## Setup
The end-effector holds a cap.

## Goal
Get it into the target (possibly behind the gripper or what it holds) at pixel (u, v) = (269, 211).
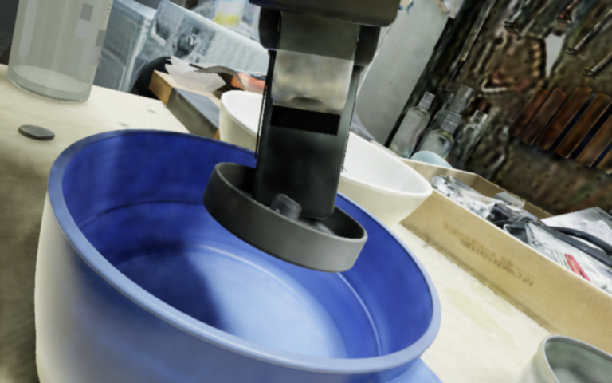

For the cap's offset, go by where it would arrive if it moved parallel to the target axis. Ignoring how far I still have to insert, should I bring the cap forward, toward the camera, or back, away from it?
I should bring it back.

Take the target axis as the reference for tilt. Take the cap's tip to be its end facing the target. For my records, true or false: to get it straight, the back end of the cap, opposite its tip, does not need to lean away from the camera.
True

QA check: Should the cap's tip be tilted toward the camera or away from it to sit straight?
The tip should be tilted 8° away from the camera.

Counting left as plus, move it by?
4 mm
